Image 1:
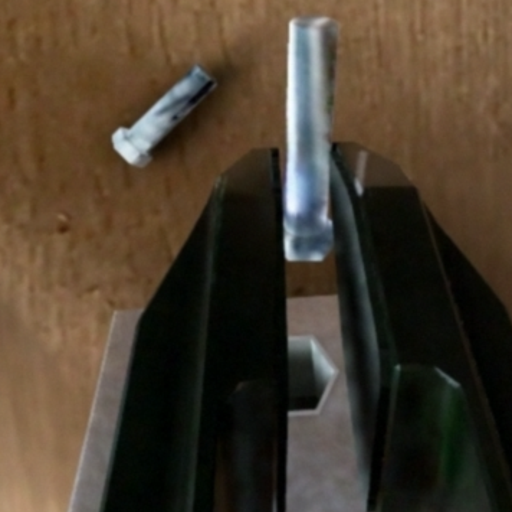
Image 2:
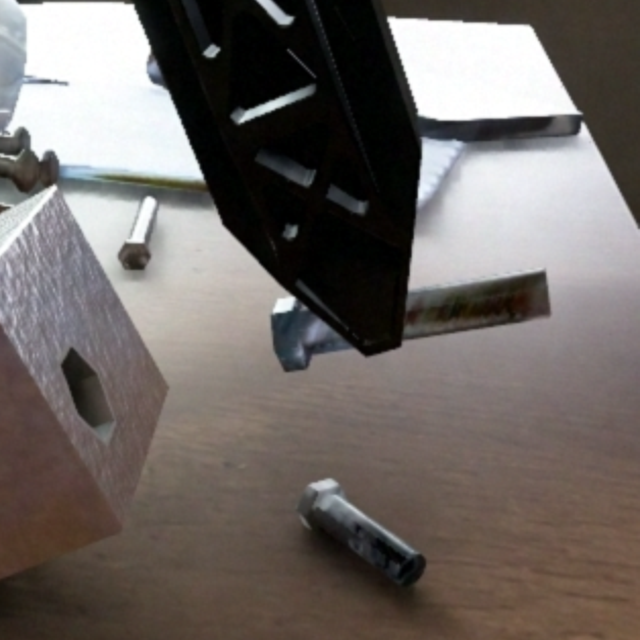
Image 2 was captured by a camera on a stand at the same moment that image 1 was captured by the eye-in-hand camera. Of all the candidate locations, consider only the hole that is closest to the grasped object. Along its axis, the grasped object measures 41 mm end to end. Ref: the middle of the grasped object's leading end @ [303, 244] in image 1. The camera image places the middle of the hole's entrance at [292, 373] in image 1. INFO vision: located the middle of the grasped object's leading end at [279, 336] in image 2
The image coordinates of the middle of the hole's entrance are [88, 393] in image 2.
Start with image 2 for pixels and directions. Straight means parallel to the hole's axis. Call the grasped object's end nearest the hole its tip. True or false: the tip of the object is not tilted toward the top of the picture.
False

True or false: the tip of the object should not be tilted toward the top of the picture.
True

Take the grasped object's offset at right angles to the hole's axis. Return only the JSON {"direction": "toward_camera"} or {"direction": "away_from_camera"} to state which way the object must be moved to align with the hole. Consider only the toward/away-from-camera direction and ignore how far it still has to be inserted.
{"direction": "away_from_camera"}

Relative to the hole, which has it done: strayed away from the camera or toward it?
toward

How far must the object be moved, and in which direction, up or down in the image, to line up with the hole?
4 mm up

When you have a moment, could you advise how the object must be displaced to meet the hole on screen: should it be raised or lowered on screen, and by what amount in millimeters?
Raised, 4 mm
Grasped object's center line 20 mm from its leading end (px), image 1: [309, 143]
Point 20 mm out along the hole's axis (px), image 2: [189, 348]
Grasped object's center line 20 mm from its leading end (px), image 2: [405, 315]
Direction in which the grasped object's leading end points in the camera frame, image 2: [-0.92, 0.12, 0.38]
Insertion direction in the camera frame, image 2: [-0.86, 0.36, 0.36]
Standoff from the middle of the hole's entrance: 35 mm
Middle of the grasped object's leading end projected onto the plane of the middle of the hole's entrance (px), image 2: [90, 418]
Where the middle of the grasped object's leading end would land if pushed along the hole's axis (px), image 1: [314, 359]

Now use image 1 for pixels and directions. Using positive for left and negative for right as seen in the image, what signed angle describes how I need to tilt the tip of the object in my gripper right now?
-7°

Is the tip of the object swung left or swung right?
It's swung left.
